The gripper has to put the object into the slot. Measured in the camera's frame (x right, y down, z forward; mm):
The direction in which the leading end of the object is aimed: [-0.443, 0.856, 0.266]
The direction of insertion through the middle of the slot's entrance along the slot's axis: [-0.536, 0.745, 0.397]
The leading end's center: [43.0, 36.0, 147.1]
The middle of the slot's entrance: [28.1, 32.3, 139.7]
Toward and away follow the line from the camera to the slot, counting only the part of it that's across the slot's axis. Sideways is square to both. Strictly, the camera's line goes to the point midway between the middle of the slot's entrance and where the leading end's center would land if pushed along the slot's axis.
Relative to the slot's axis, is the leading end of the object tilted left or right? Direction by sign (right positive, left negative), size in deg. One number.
+10
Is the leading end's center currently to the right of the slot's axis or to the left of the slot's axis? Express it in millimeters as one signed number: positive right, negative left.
+10.1
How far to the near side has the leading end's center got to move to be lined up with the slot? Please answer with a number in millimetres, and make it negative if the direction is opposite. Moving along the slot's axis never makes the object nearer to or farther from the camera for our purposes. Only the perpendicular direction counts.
+13.5
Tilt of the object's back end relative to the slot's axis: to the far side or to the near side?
Far side
